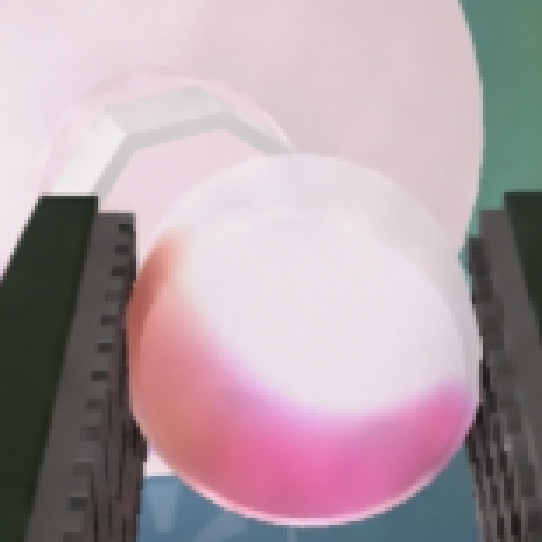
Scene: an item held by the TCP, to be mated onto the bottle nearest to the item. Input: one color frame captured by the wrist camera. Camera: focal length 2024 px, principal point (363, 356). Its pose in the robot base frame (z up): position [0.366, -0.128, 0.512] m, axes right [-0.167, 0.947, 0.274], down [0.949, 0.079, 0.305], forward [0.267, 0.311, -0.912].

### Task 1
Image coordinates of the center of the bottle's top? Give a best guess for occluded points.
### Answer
(203, 241)

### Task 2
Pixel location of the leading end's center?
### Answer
(303, 311)

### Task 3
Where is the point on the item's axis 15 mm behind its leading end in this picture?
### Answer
(304, 367)

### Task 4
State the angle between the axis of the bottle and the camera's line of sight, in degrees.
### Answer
19°

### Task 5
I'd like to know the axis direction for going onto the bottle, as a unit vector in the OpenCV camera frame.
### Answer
[-0.27, -0.30, 0.91]

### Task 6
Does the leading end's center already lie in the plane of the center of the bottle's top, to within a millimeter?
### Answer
No

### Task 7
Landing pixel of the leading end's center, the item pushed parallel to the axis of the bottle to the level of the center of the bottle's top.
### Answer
(279, 284)

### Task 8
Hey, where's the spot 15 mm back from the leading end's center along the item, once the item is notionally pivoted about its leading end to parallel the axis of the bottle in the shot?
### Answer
(352, 368)

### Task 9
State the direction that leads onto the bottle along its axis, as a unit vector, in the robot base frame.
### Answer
[0.00, 0.00, -1.00]

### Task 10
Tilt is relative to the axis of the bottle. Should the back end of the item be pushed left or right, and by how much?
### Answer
Right, 14°

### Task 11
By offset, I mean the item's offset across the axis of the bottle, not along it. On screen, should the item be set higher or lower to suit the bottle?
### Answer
higher

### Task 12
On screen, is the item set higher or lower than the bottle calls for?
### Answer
lower

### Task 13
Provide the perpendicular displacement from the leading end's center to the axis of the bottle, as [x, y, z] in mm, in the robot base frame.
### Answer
[-3.1, -7.2, 0.0]

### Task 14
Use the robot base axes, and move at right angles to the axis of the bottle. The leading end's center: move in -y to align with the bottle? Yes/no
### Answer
Yes
